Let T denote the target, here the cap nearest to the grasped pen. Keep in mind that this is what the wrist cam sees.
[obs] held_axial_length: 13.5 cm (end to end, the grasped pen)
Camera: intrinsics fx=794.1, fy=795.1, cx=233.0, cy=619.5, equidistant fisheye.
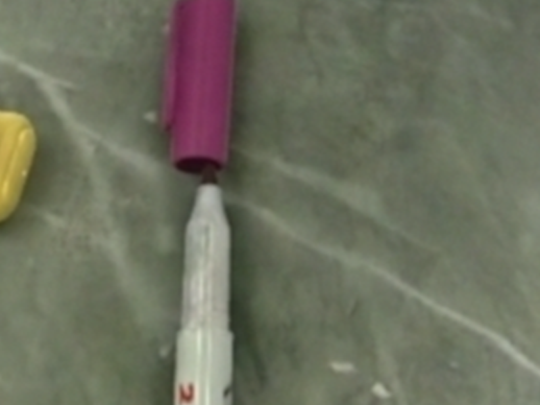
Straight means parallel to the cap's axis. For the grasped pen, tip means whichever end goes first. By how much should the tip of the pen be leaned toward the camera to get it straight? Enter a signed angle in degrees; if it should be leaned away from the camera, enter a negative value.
4°

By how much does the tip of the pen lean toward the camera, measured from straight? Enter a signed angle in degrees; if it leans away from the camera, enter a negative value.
-4°

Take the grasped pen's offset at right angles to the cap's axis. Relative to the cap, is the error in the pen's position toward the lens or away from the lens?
Toward the lens

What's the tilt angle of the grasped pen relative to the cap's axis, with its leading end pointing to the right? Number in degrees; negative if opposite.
-1

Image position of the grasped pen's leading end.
(209, 164)

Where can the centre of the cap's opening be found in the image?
(198, 165)

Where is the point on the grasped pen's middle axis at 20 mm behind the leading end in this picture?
(206, 257)

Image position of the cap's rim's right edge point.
(222, 166)

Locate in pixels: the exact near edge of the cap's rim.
(198, 157)

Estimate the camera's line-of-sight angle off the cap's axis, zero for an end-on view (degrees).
68

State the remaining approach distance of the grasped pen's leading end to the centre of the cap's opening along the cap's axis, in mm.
1.4 mm

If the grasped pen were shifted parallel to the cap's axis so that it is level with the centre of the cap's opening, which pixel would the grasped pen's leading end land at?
(210, 158)
